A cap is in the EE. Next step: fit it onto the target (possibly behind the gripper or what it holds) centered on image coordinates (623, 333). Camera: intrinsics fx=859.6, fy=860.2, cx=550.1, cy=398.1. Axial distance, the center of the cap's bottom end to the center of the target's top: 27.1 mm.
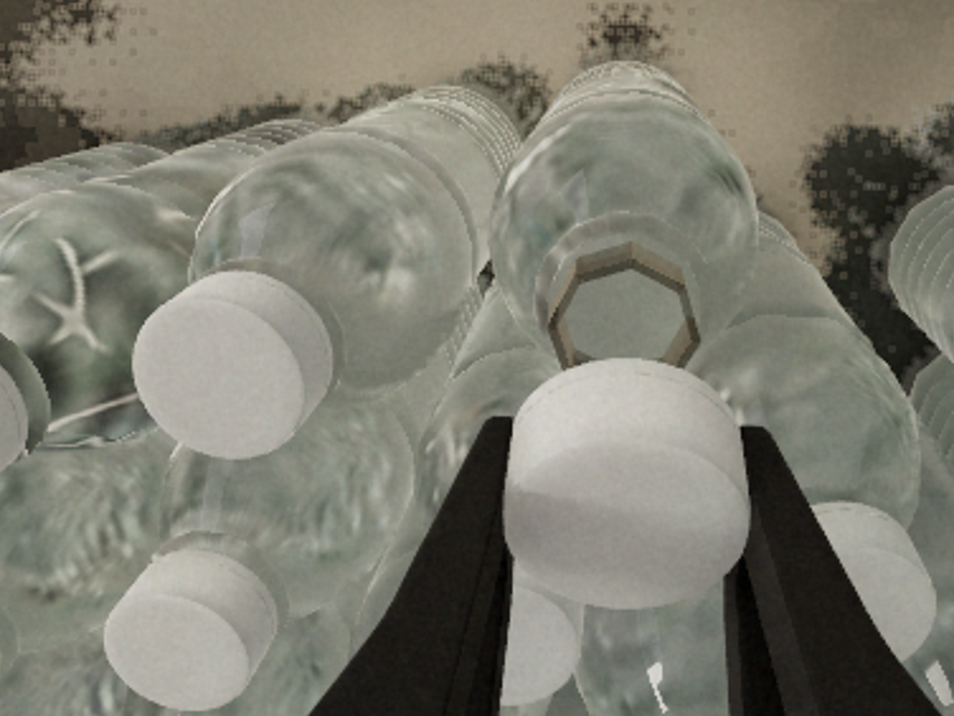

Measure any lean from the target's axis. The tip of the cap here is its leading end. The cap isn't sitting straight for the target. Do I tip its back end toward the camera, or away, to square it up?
Toward
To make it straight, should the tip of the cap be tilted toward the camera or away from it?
The tip should be tilted 14.0° away from the camera.
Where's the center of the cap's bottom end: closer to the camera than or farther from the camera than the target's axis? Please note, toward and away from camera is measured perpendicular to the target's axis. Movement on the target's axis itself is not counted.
farther
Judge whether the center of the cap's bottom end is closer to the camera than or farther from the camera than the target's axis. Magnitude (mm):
farther, 5 mm
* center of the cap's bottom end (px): (624, 448)
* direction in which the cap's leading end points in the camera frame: [0.06, -0.62, 0.78]
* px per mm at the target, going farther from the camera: 6.3
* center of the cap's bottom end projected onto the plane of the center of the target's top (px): (623, 366)
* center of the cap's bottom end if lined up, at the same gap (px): (624, 410)
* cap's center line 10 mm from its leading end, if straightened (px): (624, 489)
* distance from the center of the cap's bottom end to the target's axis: 5 mm
